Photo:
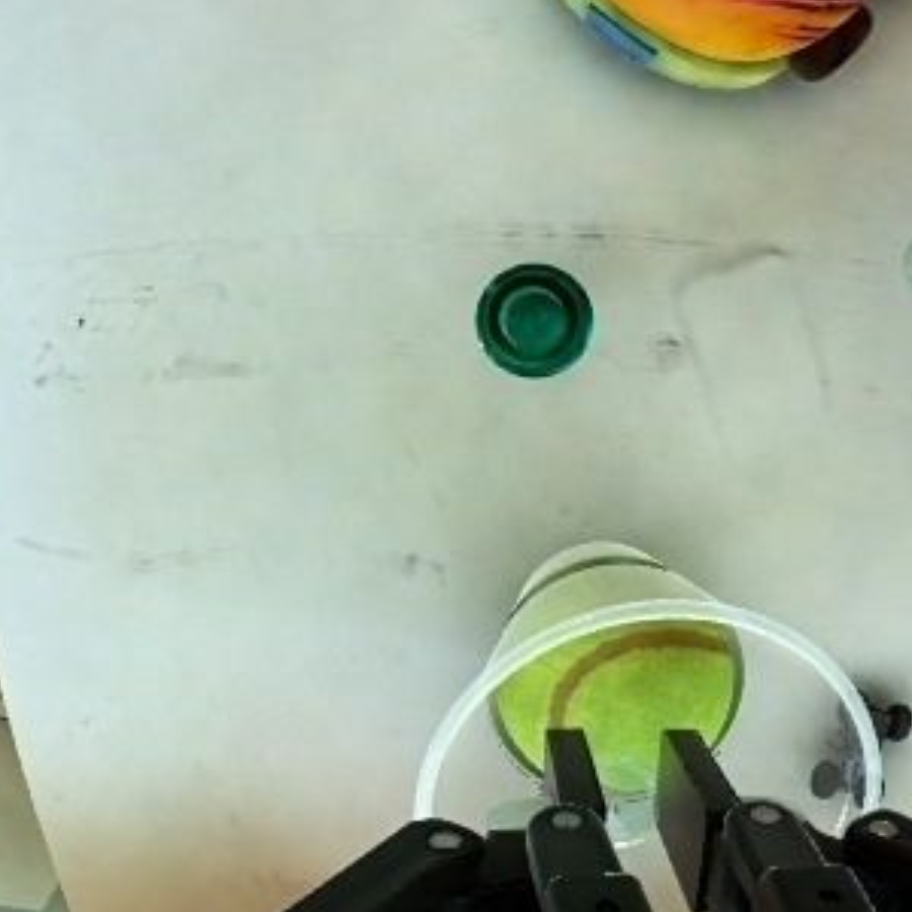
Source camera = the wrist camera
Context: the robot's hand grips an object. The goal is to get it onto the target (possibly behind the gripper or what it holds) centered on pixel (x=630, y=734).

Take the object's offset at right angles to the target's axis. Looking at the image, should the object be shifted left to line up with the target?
No

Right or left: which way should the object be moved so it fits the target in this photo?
right

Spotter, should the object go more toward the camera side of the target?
No

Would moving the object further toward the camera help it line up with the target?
No
